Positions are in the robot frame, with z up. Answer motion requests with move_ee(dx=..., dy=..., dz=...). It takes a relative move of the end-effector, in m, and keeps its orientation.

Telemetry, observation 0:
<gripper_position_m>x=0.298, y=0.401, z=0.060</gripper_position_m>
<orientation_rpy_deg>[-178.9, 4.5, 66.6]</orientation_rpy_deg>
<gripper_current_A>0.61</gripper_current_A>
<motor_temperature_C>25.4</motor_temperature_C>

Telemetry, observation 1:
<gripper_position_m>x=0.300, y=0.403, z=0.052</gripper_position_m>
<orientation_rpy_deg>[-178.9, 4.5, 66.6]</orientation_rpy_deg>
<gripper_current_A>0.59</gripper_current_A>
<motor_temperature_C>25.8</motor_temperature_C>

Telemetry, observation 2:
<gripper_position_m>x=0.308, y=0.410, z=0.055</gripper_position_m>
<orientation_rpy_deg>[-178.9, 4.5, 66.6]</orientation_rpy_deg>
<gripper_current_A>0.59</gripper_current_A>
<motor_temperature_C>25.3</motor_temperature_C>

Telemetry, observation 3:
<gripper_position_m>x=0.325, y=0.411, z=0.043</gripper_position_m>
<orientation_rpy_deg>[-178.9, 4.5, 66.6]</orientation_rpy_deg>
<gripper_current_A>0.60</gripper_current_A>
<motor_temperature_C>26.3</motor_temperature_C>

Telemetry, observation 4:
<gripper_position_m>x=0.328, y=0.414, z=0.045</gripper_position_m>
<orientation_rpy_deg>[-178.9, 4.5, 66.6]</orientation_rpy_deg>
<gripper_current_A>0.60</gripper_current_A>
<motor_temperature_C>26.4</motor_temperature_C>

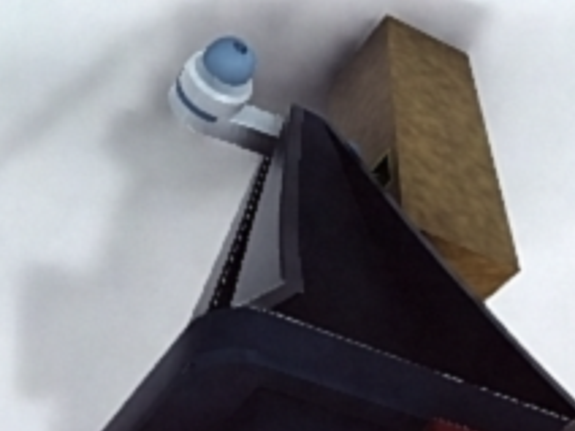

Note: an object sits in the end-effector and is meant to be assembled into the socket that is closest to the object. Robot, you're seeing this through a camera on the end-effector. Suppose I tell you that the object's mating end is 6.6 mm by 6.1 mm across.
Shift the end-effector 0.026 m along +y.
move_ee(dx=0.000, dy=0.026, dz=0.000)

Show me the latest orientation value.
[-178.9, 4.5, 66.6]

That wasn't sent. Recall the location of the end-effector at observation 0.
x=0.298, y=0.401, z=0.060
